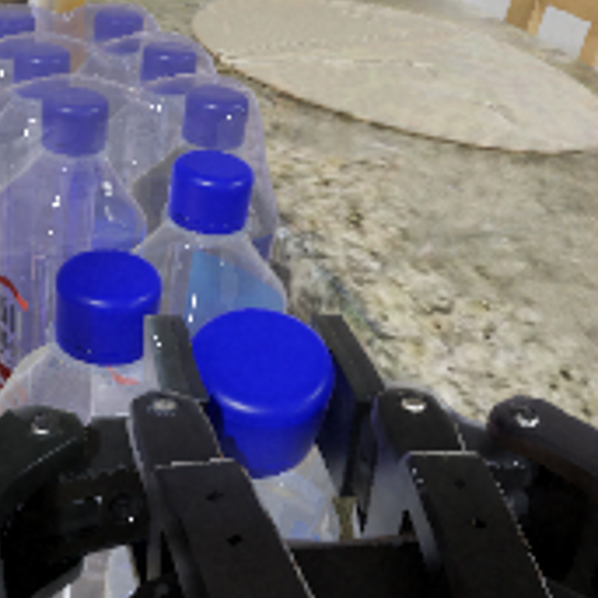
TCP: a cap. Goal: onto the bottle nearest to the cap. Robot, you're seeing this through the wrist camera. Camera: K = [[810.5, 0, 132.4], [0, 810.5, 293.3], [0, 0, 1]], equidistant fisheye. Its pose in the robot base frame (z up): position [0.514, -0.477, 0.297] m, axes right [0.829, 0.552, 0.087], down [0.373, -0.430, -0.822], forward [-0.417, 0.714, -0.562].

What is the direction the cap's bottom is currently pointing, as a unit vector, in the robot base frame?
[-0.05, 0.19, -0.98]

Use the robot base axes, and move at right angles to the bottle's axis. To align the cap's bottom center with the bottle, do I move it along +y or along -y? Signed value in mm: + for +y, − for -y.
2

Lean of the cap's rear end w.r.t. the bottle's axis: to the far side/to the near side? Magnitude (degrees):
Near side, 11°

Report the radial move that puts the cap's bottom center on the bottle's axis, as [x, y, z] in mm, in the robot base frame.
[10.3, 1.8, 0.0]

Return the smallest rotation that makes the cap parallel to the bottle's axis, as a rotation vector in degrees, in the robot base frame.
[-11, -3, 0]

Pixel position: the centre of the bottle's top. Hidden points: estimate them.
[288, 461]

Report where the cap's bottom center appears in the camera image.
[247, 420]

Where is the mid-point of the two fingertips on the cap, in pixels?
[241, 359]

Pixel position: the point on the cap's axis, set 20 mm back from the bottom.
[262, 357]

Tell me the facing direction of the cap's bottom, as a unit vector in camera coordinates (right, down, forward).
[-0.03, 0.71, 0.71]

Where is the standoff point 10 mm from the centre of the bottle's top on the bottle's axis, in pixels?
[298, 426]

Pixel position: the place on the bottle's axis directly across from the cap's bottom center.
[295, 436]

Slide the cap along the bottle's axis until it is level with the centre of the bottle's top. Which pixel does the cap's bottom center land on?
[241, 445]
